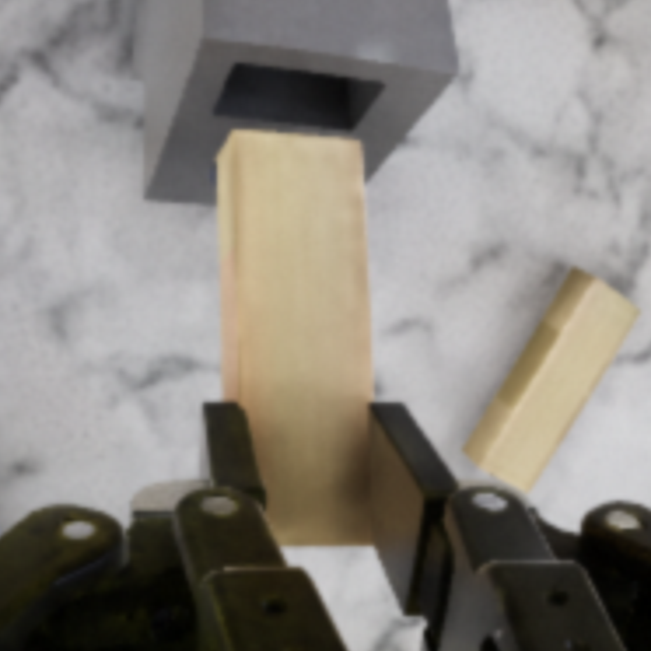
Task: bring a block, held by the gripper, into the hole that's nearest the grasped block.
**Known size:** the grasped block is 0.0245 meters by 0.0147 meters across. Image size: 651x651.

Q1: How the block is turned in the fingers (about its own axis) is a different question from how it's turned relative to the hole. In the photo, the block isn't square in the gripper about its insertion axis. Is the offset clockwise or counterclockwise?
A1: Clockwise
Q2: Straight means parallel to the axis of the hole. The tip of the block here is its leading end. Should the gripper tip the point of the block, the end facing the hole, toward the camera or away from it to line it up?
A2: Away from it
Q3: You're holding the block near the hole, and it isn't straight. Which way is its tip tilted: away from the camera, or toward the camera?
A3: toward
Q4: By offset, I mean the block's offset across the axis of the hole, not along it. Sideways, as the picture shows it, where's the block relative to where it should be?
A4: Too far left
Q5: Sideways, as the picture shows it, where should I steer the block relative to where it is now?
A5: Further right
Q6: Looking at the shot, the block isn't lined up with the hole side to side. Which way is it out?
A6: Left
